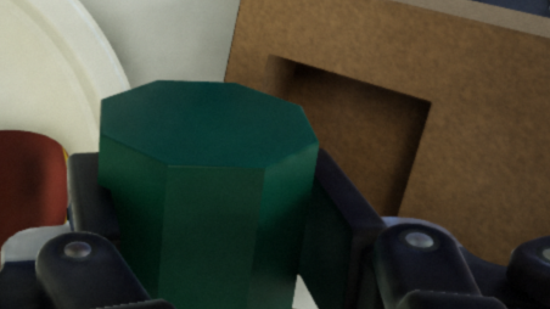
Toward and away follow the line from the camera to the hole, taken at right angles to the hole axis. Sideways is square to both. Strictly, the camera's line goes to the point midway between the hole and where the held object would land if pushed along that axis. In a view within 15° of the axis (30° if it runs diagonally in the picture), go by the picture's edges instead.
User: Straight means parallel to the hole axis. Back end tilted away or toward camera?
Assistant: away
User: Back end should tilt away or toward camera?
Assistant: toward
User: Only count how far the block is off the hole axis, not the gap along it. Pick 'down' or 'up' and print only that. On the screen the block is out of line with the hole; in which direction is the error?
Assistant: up
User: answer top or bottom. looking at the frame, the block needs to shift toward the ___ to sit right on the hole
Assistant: bottom
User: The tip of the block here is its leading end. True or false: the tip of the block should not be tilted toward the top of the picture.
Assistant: True
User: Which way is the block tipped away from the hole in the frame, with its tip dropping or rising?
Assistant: rising
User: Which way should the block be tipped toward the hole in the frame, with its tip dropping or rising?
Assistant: dropping
